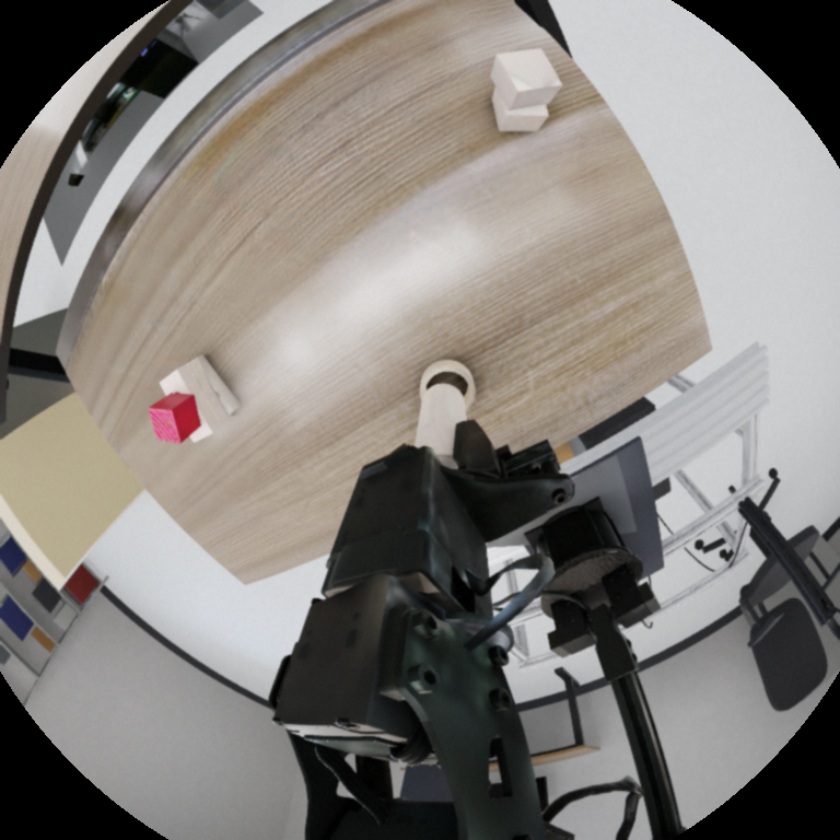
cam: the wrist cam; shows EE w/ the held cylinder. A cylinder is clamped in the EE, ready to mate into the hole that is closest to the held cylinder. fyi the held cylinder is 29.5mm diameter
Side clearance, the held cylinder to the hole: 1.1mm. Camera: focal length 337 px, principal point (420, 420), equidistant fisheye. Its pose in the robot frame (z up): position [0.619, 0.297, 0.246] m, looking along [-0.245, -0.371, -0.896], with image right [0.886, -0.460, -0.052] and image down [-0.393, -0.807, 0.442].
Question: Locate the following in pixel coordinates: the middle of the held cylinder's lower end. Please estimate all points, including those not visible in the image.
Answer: (443, 403)
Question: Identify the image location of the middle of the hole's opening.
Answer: (447, 392)
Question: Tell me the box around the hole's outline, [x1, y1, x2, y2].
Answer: [425, 371, 469, 412]
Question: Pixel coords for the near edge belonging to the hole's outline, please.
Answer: (446, 371)
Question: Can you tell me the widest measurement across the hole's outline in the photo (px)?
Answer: 44 px
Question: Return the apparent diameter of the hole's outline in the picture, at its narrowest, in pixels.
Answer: 41 px
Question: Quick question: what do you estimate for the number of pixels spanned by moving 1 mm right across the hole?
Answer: 1.4
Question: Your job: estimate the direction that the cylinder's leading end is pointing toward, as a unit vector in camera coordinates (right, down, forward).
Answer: [0.07, -0.43, 0.90]
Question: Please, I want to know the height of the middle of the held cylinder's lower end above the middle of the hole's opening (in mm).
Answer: 14.6 mm
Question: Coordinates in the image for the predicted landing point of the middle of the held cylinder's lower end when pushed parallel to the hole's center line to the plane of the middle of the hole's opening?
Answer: (442, 395)
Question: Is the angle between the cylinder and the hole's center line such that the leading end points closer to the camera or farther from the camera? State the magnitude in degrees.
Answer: Farther, 1 degree
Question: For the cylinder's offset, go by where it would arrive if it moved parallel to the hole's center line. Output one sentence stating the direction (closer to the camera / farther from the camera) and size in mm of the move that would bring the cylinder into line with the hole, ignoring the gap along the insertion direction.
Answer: Move it 2.2 mm closer to the camera.
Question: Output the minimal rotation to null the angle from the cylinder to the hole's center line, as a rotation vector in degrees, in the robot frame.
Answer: [1, 0, 0]
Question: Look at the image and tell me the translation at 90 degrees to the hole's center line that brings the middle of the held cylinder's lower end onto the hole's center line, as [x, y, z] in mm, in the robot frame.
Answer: [4.1, 0.6, 0.0]
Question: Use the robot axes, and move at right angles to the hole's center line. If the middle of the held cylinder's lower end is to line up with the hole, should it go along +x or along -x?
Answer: +x
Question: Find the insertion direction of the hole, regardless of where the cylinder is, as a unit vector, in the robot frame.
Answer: [0.00, 0.00, -1.00]
